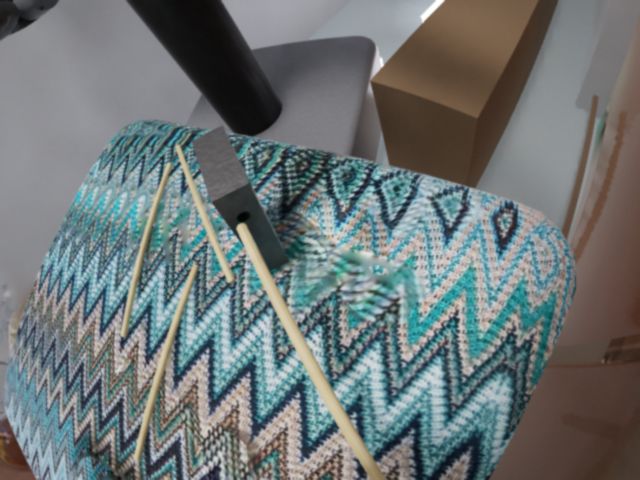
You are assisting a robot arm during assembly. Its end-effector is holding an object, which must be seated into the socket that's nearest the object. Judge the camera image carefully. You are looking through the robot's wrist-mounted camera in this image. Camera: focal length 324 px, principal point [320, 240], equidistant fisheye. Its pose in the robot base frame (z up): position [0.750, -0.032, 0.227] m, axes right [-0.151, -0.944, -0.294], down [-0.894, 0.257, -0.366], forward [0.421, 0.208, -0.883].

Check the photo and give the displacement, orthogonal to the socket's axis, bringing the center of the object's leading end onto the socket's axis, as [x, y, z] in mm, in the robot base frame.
[0.8, -2.5, -3.1]
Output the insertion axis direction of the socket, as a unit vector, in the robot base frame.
[0.95, 0.31, 0.00]
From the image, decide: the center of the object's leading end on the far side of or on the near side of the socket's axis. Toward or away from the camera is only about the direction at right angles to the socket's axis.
Near side
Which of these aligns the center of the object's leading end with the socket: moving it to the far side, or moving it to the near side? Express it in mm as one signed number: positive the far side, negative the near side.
2
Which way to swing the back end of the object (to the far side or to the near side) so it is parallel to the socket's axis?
Near side
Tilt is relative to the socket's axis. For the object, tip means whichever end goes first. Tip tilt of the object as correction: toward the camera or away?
As correction, the tip should be tilted 9.7° away from the camera.
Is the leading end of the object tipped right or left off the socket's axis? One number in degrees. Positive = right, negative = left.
-2.4
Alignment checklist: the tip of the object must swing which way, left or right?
right
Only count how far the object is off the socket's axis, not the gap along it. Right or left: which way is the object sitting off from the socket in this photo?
left
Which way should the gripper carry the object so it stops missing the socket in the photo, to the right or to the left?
It should carry it to the right.
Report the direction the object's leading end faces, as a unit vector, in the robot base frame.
[0.94, 0.30, 0.17]
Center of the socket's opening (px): [243, 217]
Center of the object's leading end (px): [240, 225]
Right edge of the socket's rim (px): [250, 214]
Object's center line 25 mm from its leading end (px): [258, 263]
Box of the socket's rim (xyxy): [236, 211, 250, 221]
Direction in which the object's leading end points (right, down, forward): [-0.47, -0.83, 0.30]
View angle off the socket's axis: 52.6°
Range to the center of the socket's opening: 18.7 cm
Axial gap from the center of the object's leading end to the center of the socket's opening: 6 mm
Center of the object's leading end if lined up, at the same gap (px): [247, 224]
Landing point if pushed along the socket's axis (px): [237, 217]
